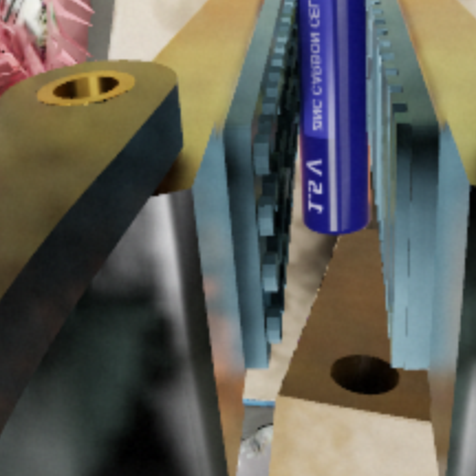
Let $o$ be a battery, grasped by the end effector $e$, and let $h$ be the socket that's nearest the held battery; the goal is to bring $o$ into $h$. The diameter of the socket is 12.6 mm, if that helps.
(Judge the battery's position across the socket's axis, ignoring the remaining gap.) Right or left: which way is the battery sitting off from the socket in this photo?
left
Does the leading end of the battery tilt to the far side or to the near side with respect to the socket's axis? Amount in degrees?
1° to the far side
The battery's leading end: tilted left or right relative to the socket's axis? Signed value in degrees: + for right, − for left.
7
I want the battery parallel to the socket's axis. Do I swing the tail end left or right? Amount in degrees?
7° right
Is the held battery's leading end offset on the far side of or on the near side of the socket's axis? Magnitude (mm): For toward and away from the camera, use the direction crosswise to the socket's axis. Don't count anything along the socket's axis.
8.6 mm to the near side
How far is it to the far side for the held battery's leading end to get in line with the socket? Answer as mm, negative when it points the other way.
8.6
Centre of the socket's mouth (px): x=365, y=374
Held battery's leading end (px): x=336, y=222
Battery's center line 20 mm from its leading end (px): x=333, y=94
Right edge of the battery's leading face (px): x=370, y=223
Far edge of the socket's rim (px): x=366, y=355
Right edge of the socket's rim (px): x=399, y=378
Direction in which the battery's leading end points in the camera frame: [0.04, 0.92, 0.40]
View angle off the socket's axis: 56°
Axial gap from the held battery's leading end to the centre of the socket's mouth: 32.2 mm
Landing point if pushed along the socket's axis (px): x=316, y=395
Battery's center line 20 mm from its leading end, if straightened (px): x=350, y=94
